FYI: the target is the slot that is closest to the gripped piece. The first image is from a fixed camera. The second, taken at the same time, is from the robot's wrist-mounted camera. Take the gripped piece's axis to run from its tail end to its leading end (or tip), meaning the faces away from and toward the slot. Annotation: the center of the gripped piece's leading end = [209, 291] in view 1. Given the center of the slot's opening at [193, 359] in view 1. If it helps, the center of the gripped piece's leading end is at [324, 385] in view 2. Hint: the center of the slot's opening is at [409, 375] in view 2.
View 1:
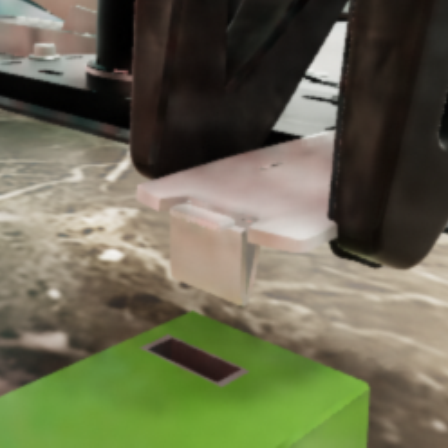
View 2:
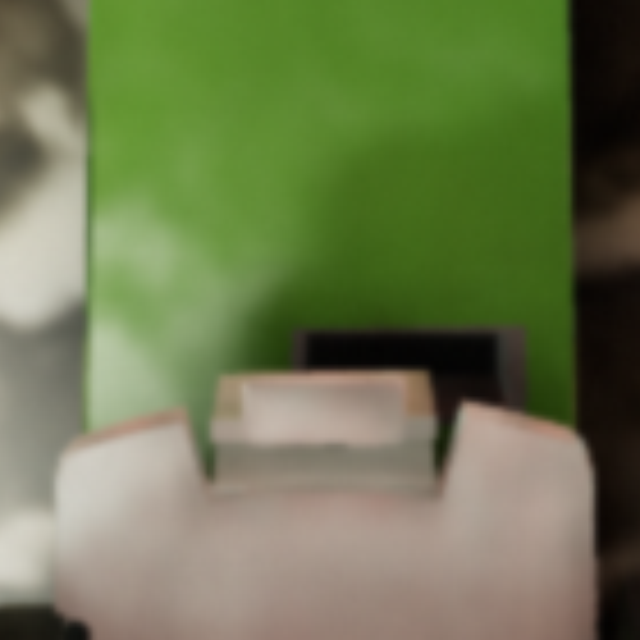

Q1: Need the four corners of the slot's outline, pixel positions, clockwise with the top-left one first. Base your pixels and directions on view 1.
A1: [147, 349], [171, 337], [241, 369], [217, 382]
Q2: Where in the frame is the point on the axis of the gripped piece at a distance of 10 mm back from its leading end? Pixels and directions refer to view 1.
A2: [213, 205]
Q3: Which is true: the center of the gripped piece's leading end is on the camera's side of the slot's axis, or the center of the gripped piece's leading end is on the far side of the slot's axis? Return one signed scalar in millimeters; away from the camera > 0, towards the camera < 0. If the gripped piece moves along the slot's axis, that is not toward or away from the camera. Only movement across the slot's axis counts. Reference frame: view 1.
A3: -5.9
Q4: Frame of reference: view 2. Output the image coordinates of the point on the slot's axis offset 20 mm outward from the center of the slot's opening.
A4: [438, 536]
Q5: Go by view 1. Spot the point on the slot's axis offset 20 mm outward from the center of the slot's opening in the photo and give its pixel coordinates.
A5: [199, 198]
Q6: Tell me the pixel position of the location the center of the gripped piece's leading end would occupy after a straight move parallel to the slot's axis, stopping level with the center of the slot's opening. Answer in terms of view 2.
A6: [319, 312]
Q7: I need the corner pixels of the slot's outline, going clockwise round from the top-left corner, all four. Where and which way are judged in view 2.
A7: [308, 335], [508, 333], [509, 415], [308, 417]
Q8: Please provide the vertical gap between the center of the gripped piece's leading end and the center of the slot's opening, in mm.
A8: 11.0
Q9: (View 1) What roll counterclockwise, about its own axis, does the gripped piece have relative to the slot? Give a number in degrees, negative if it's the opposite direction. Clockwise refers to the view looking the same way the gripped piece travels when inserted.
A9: 1
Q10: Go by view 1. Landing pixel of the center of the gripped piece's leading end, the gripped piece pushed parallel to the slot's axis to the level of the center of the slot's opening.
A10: [206, 384]
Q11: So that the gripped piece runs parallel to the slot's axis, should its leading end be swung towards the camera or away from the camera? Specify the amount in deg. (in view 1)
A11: 1° towards
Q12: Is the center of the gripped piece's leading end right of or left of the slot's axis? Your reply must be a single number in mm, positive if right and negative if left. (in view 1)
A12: 1.6
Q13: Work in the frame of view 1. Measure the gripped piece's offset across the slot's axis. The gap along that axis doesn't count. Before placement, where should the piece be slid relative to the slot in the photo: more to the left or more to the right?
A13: It should be slid more to the left.
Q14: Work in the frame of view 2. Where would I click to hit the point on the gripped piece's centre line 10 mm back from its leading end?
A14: [324, 465]
